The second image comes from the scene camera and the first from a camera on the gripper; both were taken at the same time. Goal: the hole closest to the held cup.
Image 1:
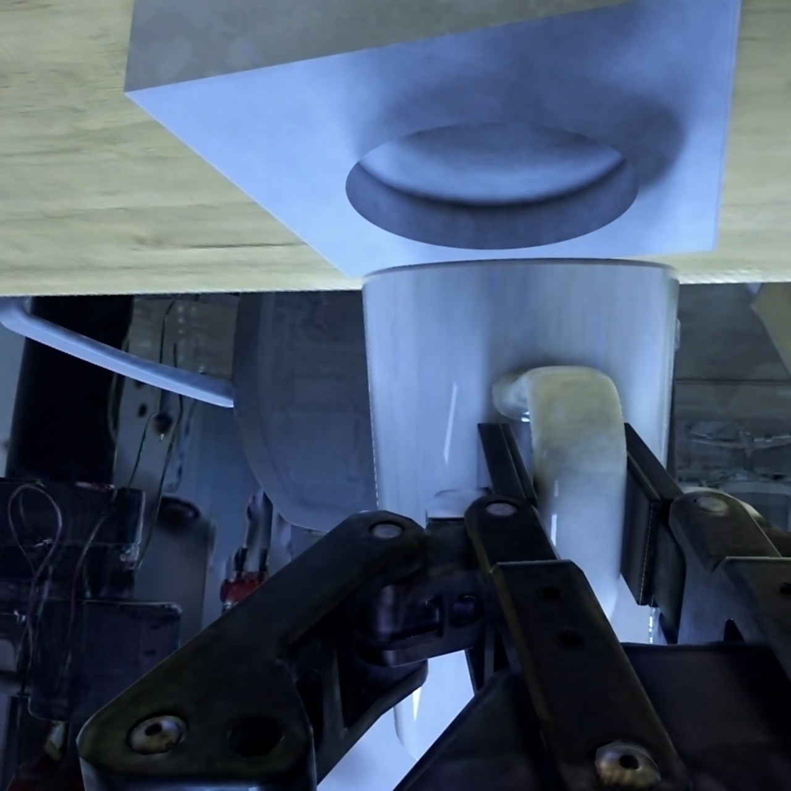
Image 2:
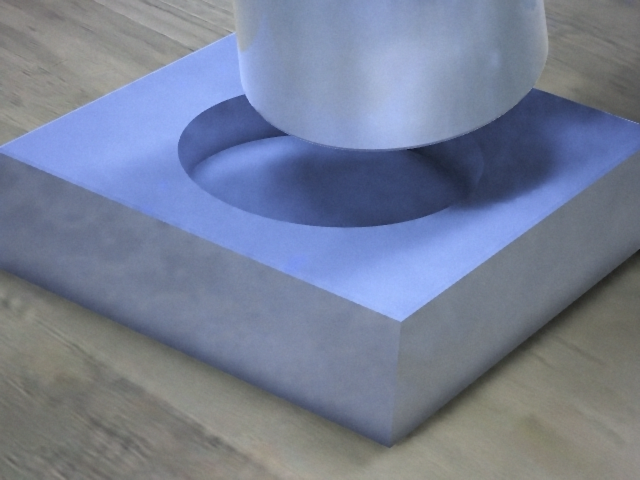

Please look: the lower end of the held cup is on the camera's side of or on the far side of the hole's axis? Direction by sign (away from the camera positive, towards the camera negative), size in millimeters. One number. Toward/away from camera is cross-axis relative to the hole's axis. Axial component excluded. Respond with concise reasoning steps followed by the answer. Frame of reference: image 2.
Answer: Image 2: leading end at [393, 57], hole at [330, 151]
Image 1: leading end at [516, 273], hole at [489, 197]
Let g be the gap along the axis, d the offset away from image 2's camera, and s the offset to the right in image 2
s ≈ 15.4 mm
In image 2 it looks 26.6 mm out along the axis: 0.89 g + 0.46 d - 0.01 s = 26.6
In image 1 it looks 19.9 mm out along the axis: 0.91 g - 0.28 d - 0.3 s = 19.9
Solving: g = 28.1 mm, d = 3.8 mm
=> 3.8

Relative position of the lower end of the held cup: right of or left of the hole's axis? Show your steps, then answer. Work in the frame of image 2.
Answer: Leading end at [393, 57], hole at [330, 151]
Gap along the axis ≈ 28.1 mm
Pushed straight in, it lands at [386, 149]
Its miss has a component of 55.1 px right
Scale that way ≈ 3.59 px/mm
Offset = 55.1 / 3.59 = 15.3 mm
=> Right

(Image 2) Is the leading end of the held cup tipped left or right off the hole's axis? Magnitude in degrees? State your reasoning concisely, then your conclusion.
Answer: Leading end at [393, 57]
10 mm back along its center line: [390, 27]
If it were straight, that would be at [396, 24]
The difference has a component of 6.0 px left
At about 3.71 px/mm, that's 6.0 / 3.71 = 1.6 mm
Its rear end leans asin(1.6 / 10) = 9° that way, so its leading end points right
=> Right, 9°

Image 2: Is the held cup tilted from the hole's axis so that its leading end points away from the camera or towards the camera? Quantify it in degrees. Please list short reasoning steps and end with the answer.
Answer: Leading end at [393, 57]
10 mm back along its center line: [390, 27]
If it were straight, that would be at [396, 24]
The difference has a component of 2.8 px towards the camera
At about 1.49 px/mm, that's 2.8 / 1.49 = 1.9 mm
Its rear end leans asin(1.9 / 10) = 11° that way, so its leading end points away from the camera
=> Away, 11°

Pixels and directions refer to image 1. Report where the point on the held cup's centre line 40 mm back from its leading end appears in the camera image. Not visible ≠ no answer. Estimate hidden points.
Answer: [516, 420]

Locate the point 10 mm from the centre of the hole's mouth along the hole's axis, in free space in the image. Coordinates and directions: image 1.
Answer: [488, 229]

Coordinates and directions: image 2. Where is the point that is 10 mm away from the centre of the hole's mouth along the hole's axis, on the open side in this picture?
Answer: [333, 119]

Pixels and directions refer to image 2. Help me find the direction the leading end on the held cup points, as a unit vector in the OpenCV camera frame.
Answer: [0.12, 0.76, 0.64]

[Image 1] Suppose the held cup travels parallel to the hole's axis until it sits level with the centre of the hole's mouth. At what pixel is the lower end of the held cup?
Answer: [517, 176]
